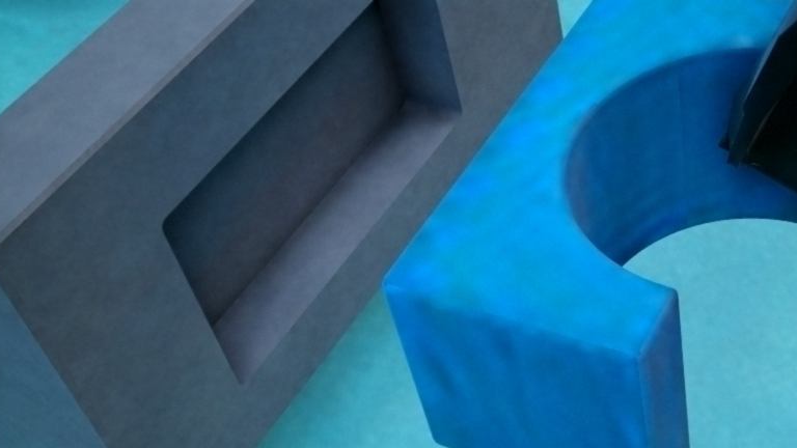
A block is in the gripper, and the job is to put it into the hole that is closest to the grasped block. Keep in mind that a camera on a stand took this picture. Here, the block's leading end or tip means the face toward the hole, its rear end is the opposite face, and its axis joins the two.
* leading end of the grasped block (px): (525, 196)
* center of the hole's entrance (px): (335, 161)
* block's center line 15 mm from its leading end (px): (636, 224)
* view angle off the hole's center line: 55°
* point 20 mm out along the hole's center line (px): (455, 191)
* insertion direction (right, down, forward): [-0.86, -0.25, 0.43]
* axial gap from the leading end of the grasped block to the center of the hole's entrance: 3.38 cm
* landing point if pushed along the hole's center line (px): (309, 142)
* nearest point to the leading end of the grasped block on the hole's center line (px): (545, 214)
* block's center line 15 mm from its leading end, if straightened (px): (635, 223)
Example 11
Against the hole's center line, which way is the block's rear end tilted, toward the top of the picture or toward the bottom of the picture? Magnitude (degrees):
0°
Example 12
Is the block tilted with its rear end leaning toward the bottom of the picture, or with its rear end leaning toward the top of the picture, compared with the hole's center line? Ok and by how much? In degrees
0°
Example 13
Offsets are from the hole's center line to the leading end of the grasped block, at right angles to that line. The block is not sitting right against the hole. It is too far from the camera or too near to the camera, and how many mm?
Too near to the camera, by 7.0 mm.
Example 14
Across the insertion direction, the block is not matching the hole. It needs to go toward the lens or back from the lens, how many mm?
Back from the lens, 7.0 mm.
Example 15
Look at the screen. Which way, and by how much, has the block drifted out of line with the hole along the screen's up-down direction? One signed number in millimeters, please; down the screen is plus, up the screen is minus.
-1.6 mm
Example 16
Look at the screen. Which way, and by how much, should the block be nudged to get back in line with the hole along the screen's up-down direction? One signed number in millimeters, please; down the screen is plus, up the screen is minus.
+1.6 mm
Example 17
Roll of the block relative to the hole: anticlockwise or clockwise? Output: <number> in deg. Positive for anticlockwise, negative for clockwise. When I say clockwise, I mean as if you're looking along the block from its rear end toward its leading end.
1
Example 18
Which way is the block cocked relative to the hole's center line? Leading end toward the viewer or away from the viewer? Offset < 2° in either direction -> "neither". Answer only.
neither
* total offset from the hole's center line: 0.72 cm
